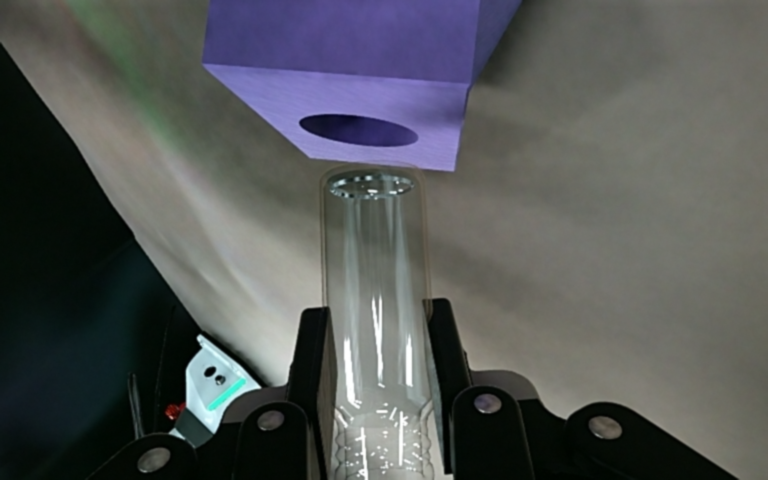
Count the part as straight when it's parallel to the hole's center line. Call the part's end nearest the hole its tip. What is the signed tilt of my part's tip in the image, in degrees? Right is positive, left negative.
-8.7°

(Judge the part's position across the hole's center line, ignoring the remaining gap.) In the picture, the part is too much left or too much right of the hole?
Too much right

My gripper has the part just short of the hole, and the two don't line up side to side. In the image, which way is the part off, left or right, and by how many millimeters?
Right, 4.4 mm

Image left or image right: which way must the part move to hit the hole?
Image left

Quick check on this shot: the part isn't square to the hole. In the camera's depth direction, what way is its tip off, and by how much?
Away from the camera, 5.9°

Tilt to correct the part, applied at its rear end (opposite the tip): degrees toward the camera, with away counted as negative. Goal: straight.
-5.9°

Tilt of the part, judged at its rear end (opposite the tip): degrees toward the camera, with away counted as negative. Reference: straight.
5.9°

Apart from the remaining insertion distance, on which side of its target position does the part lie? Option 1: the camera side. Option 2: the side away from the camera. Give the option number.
1

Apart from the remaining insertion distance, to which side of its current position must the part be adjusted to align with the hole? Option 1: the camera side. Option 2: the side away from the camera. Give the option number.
2
